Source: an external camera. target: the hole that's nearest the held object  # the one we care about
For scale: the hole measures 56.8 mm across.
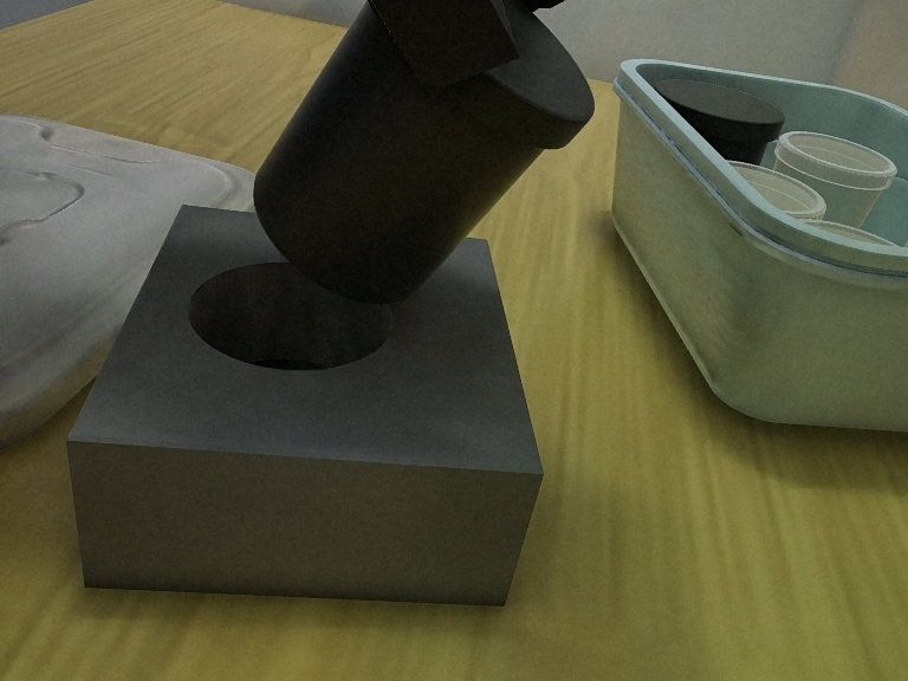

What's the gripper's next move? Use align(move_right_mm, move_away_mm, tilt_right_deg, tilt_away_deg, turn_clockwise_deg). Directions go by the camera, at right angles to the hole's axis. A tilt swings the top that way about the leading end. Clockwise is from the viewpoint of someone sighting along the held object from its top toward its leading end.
align(-11.2, -14.3, -25, 12, 0)
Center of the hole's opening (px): [293, 311]
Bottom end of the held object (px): [339, 232]
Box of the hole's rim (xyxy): [188, 262, 393, 370]
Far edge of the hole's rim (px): [299, 263]
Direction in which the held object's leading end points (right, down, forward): [-0.58, 0.59, 0.56]
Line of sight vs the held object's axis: 56.3°
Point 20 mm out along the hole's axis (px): [297, 248]
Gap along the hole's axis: 0.0191 m
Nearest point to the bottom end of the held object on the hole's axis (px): [297, 251]
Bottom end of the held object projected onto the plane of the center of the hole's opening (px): [334, 289]
